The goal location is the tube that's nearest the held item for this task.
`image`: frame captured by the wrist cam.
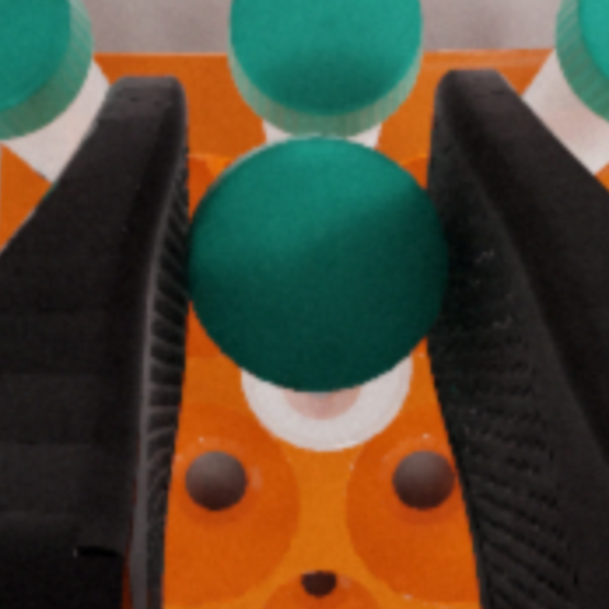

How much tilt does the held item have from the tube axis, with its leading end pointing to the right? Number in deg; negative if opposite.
-3.0
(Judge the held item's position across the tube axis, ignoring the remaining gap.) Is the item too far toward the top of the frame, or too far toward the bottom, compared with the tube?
Too far toward the top
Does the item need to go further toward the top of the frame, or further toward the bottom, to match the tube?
Further toward the bottom
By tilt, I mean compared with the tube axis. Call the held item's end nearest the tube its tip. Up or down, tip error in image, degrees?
Up 7.0°
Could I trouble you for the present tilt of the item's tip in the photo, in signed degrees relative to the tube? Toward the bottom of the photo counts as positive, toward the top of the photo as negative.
-7.0°
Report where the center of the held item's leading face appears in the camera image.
x=311, y=261
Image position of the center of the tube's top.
x=326, y=367
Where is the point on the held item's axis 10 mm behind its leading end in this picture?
x=318, y=265
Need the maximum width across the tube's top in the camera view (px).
171
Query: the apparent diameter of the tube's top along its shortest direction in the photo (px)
164
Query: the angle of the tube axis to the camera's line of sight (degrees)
0.9
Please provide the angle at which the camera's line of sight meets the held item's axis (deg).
3.5
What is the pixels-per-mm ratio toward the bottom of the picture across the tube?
10.1
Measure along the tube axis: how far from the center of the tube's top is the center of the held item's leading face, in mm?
Can't tell exactly from nearly end-on: probably 17 to 32 mm. A look from the side would settle it.
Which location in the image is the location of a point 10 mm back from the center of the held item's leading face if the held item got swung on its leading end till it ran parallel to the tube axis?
x=311, y=249
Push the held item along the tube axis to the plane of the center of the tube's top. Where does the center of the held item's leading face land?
x=312, y=279
